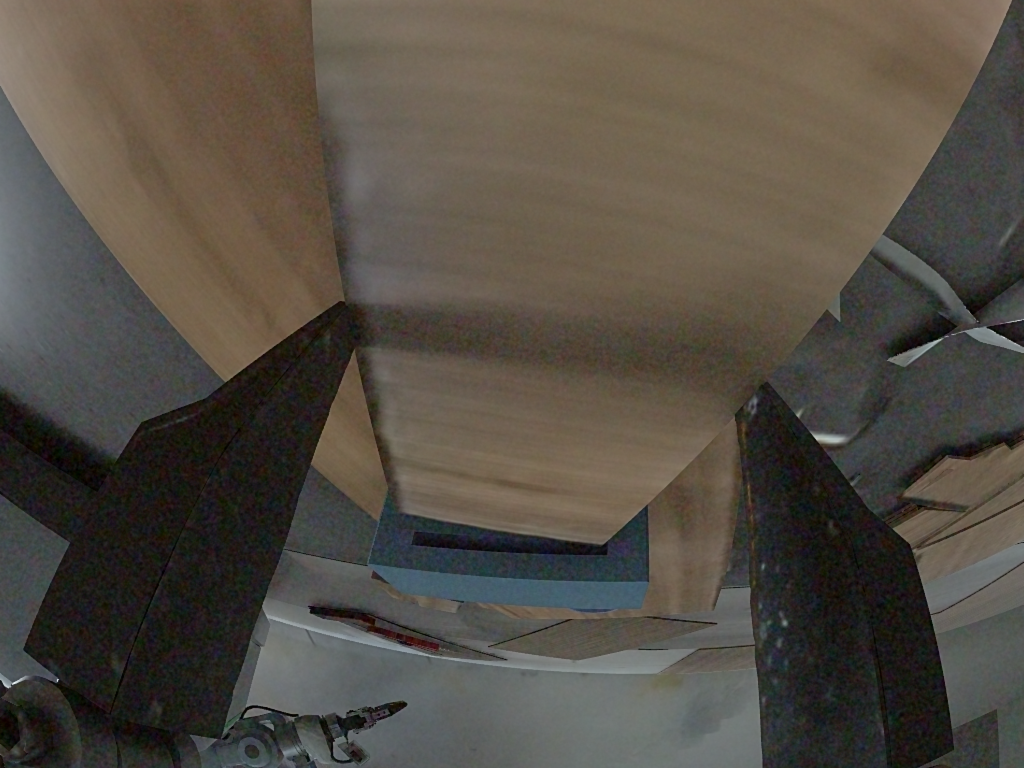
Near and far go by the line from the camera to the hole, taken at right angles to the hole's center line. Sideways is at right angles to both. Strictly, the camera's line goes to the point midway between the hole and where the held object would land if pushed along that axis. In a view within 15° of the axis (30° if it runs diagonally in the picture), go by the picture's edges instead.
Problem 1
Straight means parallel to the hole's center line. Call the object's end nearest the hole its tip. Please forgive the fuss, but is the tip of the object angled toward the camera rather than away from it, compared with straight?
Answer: No

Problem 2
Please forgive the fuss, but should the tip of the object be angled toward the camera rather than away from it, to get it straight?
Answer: Yes

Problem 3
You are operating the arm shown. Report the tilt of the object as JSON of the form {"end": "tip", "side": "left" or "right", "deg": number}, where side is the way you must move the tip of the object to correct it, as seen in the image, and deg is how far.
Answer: {"end": "tip", "side": "right", "deg": 13}
